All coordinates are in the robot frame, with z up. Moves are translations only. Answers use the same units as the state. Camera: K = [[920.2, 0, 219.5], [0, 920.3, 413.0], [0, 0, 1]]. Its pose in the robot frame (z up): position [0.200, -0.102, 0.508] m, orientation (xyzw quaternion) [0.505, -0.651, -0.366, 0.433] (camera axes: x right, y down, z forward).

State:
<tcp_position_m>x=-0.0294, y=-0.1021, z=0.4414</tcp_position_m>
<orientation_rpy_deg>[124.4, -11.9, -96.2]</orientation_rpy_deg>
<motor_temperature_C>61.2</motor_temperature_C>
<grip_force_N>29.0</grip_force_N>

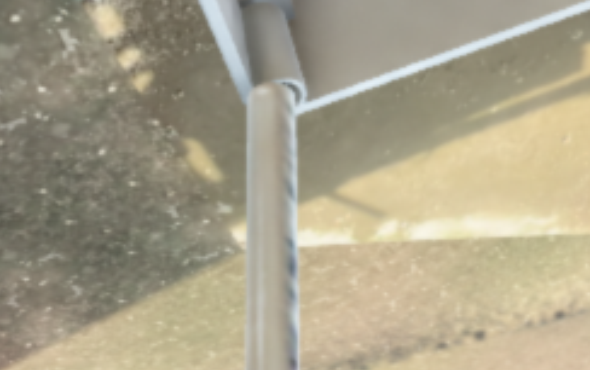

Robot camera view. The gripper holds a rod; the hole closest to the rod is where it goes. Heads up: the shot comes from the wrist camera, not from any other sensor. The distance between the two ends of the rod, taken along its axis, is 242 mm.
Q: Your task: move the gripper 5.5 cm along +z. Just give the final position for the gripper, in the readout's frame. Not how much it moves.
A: x=-0.0294, y=-0.1021, z=0.4964
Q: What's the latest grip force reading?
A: 29.0 N
